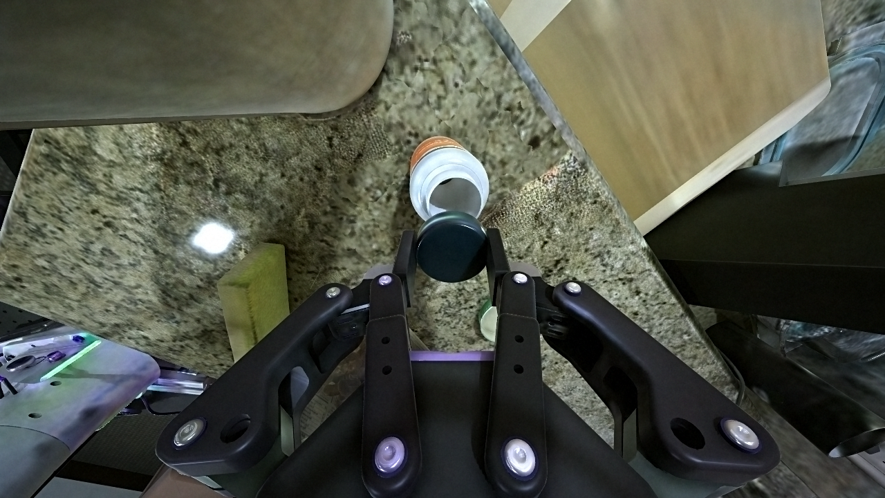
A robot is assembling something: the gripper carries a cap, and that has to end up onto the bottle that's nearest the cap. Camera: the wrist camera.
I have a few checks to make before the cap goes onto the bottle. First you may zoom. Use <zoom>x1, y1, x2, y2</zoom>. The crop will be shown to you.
<zoom>350, 160, 520, 330</zoom>
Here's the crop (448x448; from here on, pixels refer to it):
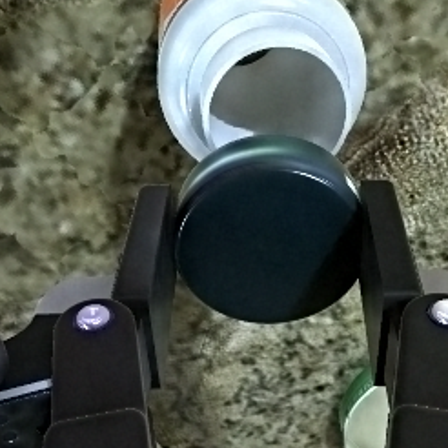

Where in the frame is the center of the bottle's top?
(277, 116)

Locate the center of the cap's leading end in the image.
(268, 217)

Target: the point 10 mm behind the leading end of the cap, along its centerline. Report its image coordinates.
(270, 243)

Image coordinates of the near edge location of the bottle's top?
(254, 44)

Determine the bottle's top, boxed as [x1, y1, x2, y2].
[202, 40, 352, 185]

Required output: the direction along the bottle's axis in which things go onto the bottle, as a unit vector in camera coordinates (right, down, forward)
[-0.10, -0.48, 0.87]

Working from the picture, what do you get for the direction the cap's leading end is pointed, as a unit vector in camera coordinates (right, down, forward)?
[-0.01, -0.56, 0.83]

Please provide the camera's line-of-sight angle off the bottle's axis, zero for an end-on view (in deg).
21

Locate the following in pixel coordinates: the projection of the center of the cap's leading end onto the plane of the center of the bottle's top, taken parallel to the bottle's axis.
(265, 206)

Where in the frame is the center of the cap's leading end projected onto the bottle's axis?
(281, 125)

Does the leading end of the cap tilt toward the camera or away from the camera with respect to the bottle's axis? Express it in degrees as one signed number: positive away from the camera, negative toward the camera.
-3

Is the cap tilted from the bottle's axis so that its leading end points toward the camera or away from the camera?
Toward

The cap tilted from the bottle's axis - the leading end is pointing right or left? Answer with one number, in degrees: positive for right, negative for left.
7

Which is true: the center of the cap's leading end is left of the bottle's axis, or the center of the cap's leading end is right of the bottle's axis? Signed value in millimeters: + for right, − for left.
-8.8

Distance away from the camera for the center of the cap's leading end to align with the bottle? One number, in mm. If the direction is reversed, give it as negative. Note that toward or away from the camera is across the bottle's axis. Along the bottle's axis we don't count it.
-19.1

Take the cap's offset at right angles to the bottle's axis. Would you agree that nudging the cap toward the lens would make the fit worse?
No

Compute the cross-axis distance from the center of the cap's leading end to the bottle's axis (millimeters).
21.0
